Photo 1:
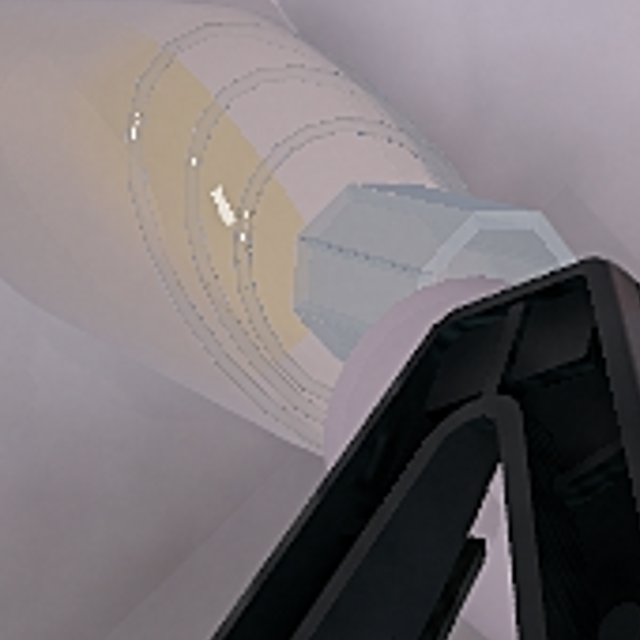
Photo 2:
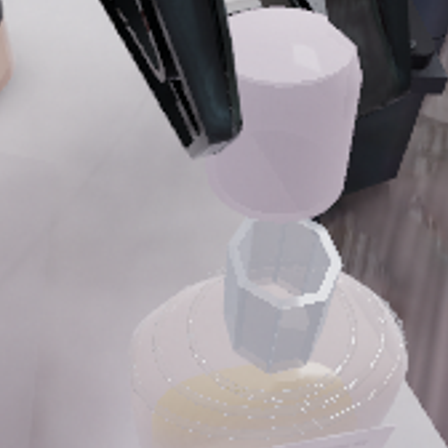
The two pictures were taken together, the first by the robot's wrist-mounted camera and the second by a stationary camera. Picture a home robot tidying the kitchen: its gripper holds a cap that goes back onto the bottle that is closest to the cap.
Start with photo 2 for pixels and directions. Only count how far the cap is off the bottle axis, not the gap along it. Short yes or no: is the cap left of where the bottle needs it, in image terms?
Yes
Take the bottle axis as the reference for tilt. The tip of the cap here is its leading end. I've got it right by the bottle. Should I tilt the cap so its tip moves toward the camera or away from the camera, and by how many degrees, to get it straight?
Tip away from the camera, 4°
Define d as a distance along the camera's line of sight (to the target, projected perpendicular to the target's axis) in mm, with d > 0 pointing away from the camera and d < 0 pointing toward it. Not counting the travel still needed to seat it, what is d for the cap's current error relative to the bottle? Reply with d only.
10
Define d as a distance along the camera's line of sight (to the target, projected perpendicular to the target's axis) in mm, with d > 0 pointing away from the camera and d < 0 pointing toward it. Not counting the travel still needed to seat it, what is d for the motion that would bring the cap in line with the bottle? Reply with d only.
-10
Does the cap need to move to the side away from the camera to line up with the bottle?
No
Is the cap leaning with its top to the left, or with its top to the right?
Top to the left
